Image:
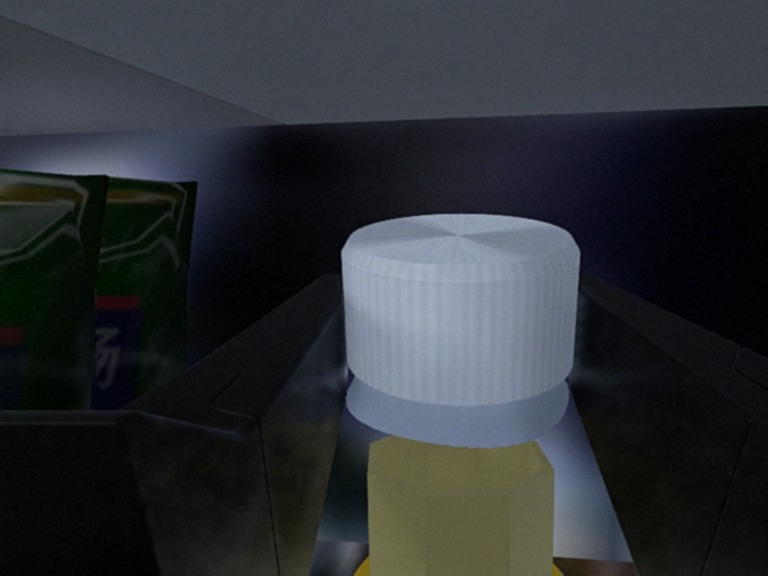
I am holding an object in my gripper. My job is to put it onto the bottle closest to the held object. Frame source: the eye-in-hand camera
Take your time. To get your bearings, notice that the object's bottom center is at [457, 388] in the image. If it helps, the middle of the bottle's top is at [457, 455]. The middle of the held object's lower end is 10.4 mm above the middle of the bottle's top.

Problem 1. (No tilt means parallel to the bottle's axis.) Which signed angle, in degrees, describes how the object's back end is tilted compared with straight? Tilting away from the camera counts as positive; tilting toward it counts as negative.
-10°
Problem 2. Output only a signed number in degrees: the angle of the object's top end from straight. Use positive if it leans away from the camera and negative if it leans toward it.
-10
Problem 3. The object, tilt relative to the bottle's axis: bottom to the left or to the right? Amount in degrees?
0 degrees
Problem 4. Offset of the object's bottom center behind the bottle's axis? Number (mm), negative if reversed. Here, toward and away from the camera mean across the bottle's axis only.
3.6
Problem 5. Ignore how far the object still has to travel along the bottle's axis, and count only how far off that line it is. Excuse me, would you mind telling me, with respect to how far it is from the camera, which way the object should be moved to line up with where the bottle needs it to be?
Nearer the camera
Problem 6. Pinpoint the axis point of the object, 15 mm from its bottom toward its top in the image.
[457, 304]
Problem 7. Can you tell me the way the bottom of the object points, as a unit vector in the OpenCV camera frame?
[0.03, 0.95, 0.30]
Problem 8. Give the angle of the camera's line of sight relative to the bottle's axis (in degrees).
68
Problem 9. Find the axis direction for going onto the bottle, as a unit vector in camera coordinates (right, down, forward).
[0.02, 0.99, 0.13]
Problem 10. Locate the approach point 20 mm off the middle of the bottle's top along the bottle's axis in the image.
[457, 336]
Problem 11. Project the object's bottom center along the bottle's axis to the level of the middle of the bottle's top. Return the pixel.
[457, 447]
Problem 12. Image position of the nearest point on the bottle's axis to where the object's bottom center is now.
[457, 394]
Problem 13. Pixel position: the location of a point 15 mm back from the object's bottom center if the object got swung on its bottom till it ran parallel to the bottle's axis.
[457, 300]
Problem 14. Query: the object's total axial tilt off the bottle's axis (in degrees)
10
